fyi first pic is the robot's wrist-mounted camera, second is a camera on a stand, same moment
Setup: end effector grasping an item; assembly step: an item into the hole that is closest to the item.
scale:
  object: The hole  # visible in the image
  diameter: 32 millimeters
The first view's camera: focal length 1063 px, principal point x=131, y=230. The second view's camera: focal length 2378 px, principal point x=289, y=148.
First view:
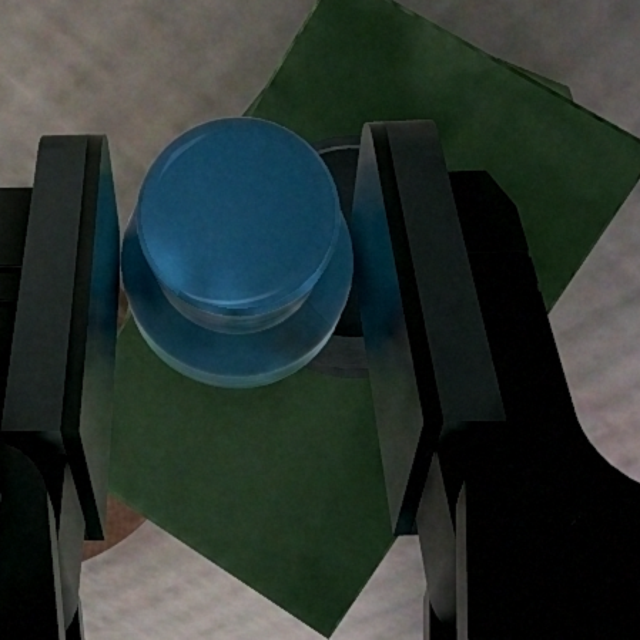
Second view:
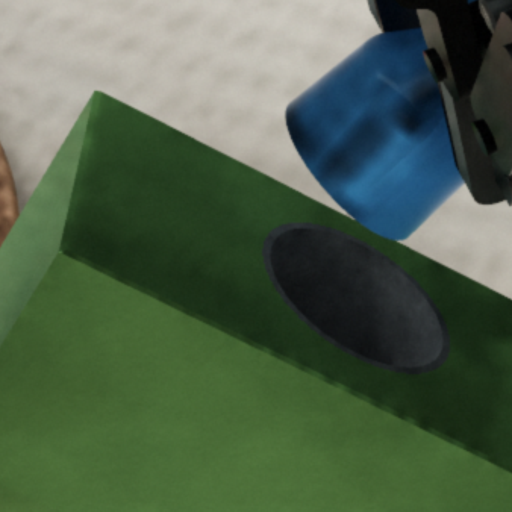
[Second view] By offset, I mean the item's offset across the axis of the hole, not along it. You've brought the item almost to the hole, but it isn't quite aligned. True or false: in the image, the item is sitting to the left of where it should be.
True
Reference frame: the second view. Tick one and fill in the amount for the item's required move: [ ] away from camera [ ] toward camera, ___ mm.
Toward camera, 8.8 mm
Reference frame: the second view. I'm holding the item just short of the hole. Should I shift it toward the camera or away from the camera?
I should shift it toward the camera.
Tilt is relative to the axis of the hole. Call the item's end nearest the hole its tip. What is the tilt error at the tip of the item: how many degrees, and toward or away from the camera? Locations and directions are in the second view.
6° toward the camera
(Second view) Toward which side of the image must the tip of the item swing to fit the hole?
Right
